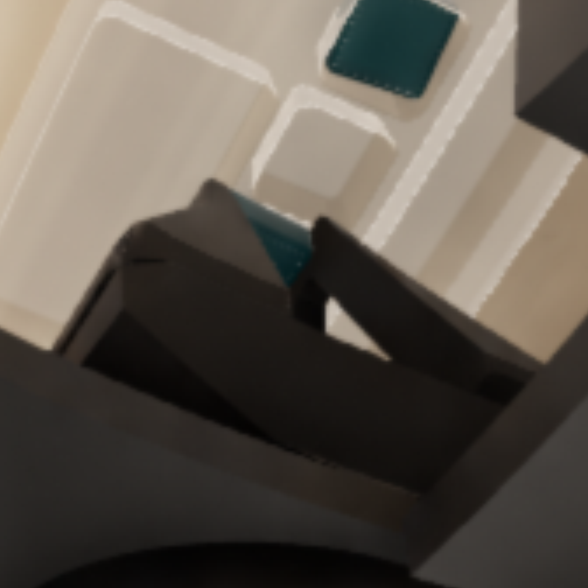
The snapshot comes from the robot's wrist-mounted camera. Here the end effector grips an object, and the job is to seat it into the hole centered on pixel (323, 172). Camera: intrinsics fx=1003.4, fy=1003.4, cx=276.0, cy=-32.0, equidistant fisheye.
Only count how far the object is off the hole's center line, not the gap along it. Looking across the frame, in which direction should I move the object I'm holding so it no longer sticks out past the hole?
To the right.
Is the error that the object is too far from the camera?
Yes
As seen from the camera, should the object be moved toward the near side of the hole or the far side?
near
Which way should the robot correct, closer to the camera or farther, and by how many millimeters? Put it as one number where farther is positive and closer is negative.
-10.6 mm
